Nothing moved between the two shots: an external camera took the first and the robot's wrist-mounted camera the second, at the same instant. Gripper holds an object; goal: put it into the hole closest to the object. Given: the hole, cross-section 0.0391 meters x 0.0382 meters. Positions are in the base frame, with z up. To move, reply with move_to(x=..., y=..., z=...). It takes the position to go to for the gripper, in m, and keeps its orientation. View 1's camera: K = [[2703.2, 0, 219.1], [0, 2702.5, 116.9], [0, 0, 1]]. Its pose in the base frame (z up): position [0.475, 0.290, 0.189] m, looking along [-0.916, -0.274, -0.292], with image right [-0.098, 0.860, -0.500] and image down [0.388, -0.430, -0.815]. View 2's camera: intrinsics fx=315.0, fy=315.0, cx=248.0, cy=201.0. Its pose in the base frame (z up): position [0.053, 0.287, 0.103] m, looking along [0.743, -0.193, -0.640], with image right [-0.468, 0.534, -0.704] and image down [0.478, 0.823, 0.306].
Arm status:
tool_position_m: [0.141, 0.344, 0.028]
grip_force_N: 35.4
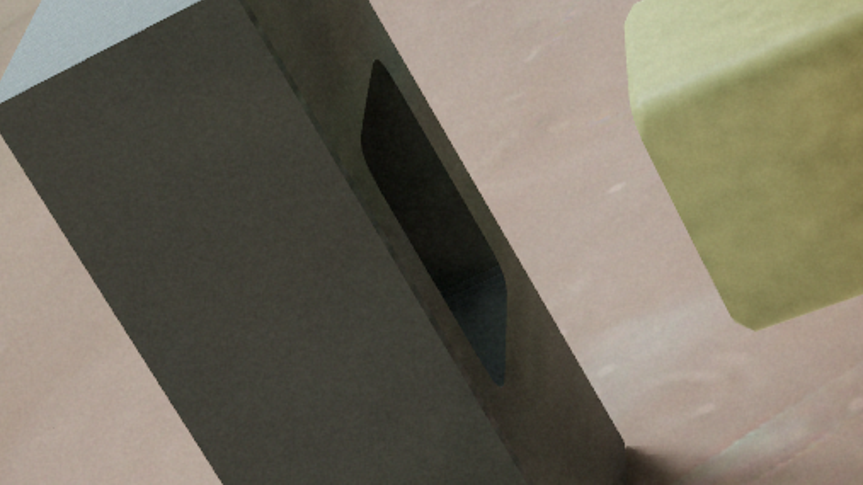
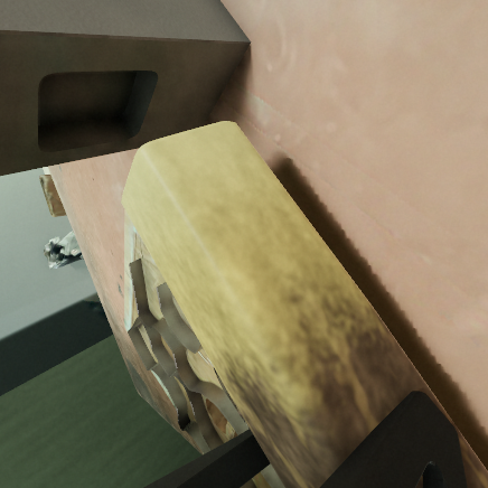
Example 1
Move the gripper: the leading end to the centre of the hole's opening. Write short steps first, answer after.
Now at [0.141, 0.344, 0.028]
Move by [0.008, -0.030, 0.012]
x: 0.141 + 0.008 = 0.149
y: 0.344 - 0.030 = 0.314
z: 0.028 + 0.012 = 0.040
=> move_to(x=0.149, y=0.314, z=0.040)
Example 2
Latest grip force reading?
35.4 N
